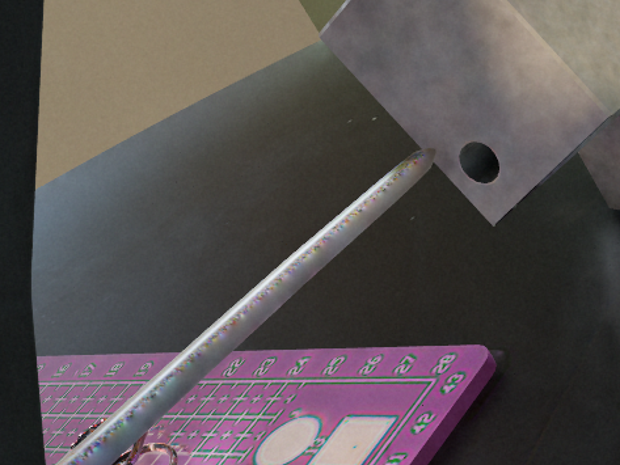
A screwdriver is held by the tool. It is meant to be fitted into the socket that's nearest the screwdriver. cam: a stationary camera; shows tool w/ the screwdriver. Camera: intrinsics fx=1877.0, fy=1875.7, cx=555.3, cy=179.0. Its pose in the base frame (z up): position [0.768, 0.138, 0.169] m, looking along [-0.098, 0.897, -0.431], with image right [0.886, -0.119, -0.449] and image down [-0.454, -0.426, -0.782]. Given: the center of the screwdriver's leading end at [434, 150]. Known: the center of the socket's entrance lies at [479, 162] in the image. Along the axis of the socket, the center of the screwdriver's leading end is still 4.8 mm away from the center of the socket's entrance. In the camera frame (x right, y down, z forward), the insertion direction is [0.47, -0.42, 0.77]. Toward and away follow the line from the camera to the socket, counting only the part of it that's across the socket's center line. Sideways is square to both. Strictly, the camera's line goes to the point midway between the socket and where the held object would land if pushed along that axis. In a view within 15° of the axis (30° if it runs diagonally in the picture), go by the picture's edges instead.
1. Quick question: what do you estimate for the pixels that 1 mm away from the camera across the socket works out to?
4.7
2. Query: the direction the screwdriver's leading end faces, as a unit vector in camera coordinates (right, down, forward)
[0.48, -0.46, 0.75]
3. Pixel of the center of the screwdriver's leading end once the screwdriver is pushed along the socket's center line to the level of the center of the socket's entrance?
[449, 137]
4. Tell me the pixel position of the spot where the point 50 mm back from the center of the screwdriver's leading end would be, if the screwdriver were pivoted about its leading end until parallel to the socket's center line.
[246, 298]
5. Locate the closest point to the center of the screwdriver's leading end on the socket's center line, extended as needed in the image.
[463, 175]
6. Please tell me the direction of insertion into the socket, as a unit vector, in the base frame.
[0.53, 0.82, -0.21]
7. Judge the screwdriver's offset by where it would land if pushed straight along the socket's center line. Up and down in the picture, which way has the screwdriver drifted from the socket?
Up
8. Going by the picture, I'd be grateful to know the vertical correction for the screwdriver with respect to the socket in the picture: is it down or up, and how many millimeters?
Down, 6.1 mm
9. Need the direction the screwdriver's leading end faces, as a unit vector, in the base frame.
[0.56, 0.81, -0.18]
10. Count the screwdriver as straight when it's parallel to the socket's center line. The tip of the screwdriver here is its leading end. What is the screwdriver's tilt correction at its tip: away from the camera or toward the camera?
The tip needs 2° away from the camera.
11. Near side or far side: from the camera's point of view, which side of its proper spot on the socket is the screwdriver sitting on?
Far side
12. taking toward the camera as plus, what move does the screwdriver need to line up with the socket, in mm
+1.6 mm
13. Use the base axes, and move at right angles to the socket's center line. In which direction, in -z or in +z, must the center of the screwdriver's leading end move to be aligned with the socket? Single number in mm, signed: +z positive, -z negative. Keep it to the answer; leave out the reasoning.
-4.9
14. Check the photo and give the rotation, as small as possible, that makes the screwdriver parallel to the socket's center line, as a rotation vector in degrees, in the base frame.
[-2, 1, 1]
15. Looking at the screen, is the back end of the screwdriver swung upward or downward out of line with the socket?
downward
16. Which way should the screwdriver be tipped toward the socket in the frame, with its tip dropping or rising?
dropping
